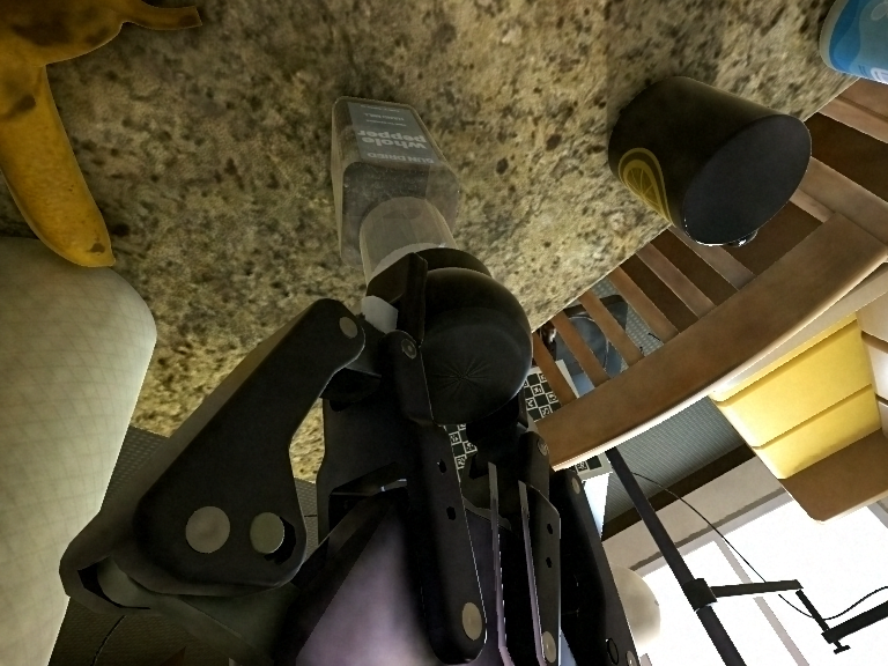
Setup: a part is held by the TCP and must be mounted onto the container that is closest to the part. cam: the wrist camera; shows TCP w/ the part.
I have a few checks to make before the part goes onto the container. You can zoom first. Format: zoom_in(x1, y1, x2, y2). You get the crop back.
zoom_in(250, 230, 560, 540)
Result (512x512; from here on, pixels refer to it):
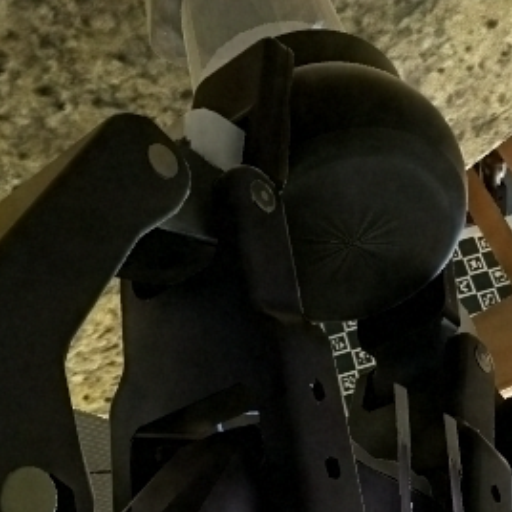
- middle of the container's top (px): [281, 96]
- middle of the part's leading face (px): [307, 123]
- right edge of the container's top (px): [363, 69]
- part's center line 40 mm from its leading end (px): [348, 232]
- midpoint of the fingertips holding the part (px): [328, 135]
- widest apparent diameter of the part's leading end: 206 px
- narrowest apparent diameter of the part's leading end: 173 px
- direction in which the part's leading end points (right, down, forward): [-0.21, -0.56, 0.80]
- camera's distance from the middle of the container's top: 18.5 cm
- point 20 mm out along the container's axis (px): [297, 147]
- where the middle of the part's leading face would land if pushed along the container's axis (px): [295, 89]
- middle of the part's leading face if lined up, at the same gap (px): [292, 131]

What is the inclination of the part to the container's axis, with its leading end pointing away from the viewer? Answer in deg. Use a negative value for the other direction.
6

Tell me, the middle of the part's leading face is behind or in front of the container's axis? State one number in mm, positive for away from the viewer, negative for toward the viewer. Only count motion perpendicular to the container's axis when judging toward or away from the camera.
-1

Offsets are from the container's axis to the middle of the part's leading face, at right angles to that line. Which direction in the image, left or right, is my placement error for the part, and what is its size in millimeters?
Right, 4 mm

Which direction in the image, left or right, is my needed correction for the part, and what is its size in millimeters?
Left, 4 mm
